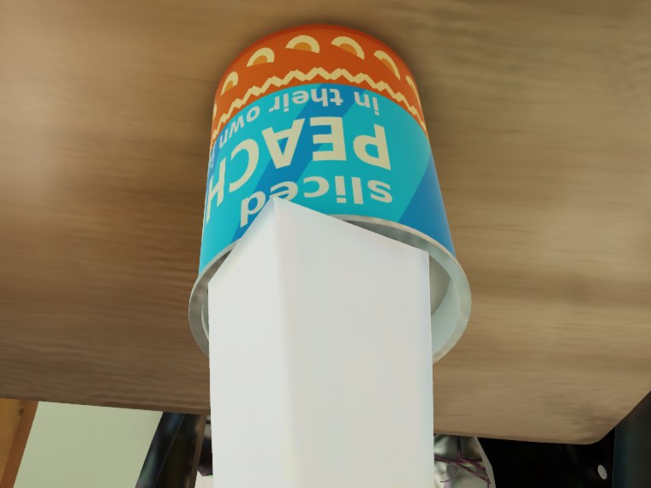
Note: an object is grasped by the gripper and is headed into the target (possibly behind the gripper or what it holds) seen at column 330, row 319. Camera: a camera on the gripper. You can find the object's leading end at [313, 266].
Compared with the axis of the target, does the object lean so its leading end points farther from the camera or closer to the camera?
closer

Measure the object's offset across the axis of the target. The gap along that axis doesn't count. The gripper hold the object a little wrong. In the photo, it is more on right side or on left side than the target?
Left side

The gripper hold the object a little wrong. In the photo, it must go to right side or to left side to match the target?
Right side

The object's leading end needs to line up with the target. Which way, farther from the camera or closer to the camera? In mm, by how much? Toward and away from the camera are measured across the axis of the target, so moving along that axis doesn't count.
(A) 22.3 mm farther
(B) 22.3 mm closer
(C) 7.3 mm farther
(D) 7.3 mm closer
A

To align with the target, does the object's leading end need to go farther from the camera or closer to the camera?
farther

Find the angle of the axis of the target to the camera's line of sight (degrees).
53

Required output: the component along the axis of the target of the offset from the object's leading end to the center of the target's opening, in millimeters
2.5

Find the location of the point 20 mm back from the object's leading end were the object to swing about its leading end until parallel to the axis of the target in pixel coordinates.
[317, 343]

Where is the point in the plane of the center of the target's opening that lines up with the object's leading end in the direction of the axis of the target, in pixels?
[313, 257]
